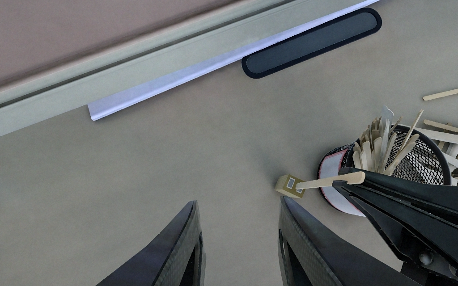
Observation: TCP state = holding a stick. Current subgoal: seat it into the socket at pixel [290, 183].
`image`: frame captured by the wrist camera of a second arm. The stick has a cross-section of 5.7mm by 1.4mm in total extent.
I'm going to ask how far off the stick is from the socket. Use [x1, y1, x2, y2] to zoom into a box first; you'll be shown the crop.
[240, 150, 340, 250]
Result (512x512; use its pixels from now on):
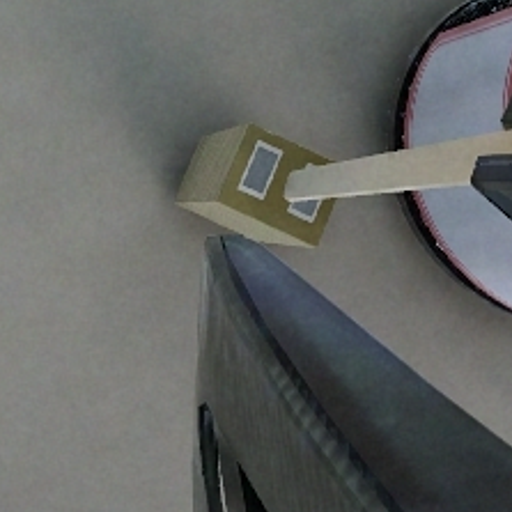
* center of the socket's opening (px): [260, 169]
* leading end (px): [288, 186]
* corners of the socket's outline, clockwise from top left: [258, 145], [278, 154], [262, 194], [242, 185]
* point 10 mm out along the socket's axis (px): [272, 168]
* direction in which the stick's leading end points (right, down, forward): [0.04, 0.20, 0.98]
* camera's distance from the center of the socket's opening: 27.0 cm
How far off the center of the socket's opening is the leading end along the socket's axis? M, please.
Unclear when looking along the axis: about 0.0000 to 0.0100 m. A look from the side would settle it.
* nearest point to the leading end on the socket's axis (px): [263, 169]
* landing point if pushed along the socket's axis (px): [286, 186]
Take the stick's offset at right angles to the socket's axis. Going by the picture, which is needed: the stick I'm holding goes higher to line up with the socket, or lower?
higher
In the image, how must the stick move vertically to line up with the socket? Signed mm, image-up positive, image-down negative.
+3.4 mm
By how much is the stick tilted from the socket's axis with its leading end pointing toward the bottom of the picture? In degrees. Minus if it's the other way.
1
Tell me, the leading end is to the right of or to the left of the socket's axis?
right
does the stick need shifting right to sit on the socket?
no
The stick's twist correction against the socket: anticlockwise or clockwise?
The twist correction is clockwise.
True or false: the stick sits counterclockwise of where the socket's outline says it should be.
True.
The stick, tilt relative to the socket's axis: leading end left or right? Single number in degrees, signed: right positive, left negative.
1
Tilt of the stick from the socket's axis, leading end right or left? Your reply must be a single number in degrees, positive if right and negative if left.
1
